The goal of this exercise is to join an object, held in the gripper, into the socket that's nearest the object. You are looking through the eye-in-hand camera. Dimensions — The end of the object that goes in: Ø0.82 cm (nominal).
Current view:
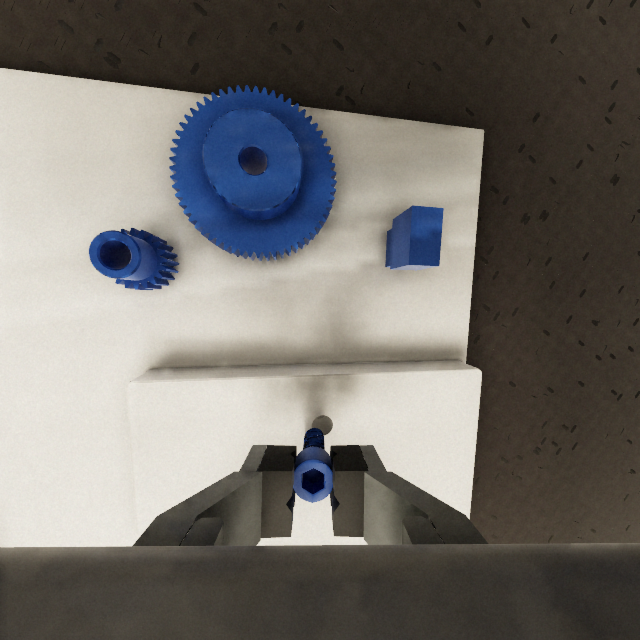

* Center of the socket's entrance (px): (322, 425)
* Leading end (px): (314, 437)
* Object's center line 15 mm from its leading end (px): (313, 456)
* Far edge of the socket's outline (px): (324, 435)
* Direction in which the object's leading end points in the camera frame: [-0.01, 0.03, 1.00]
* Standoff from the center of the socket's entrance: 2.1 mm
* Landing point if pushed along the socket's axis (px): (313, 434)
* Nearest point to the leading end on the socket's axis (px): (323, 428)

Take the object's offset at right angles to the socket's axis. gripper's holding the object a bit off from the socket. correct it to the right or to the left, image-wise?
to the right

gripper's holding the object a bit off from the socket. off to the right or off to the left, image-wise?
to the left

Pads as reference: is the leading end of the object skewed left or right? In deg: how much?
1° right

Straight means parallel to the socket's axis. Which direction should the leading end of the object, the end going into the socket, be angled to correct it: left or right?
left

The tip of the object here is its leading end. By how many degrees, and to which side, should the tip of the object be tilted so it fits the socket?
6° to the left

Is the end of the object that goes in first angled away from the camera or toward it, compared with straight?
away

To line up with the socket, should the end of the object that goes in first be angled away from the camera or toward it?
toward

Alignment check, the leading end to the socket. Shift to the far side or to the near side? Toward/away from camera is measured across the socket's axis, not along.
Near side

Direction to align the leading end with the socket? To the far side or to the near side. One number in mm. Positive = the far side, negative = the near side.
-2.6
